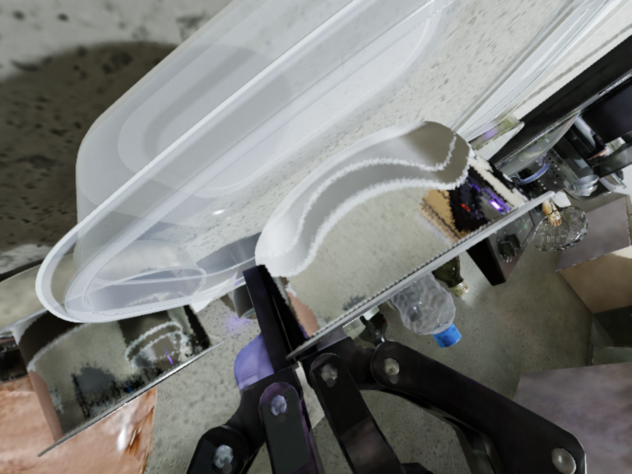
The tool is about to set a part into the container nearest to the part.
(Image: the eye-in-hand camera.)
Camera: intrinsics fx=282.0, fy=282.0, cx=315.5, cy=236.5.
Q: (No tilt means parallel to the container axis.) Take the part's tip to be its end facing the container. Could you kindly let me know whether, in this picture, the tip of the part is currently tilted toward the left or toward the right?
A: The tip is tilted toward the left.
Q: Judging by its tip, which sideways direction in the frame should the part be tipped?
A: Right
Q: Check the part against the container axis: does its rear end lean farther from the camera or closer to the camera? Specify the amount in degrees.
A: 9° closer
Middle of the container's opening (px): [364, 177]
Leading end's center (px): [349, 204]
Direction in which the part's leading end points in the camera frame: [-0.51, -0.80, 0.32]
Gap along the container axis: 6.4 mm
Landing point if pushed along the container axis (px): [341, 193]
